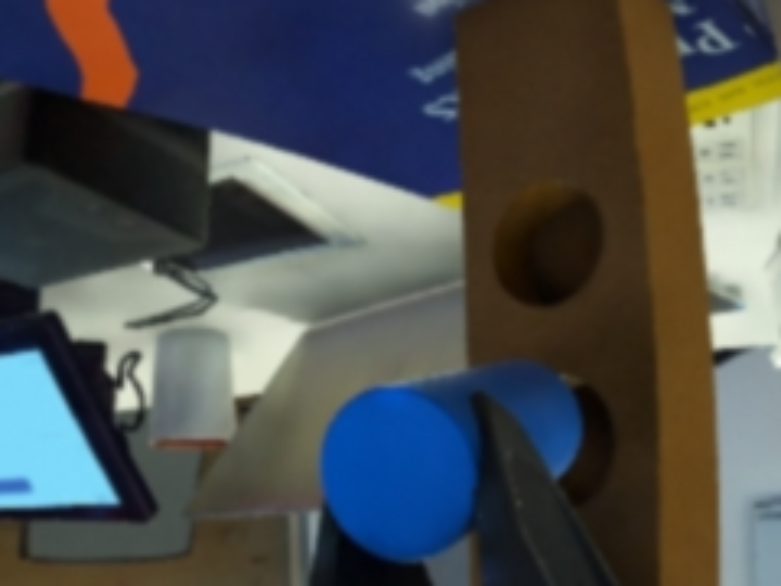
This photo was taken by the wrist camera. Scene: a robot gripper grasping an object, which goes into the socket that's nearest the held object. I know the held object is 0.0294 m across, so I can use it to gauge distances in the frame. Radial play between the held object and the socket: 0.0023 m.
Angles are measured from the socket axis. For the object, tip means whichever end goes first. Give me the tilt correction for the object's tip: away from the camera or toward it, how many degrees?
Toward the camera, 16°
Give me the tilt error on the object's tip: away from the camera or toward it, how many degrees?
Away from the camera, 16°
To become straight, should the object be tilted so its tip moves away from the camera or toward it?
It should be tilted so its tip moves toward the camera.
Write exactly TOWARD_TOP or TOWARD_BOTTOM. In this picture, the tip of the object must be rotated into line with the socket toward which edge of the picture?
TOWARD_BOTTOM
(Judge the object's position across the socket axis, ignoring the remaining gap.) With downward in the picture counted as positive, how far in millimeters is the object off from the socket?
-3.6 mm
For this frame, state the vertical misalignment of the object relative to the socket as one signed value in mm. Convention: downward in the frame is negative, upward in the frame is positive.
+3.6 mm
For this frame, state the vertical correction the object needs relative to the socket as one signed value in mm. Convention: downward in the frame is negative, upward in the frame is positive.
-3.6 mm
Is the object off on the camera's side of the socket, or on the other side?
the camera's side
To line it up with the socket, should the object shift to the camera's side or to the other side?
the other side
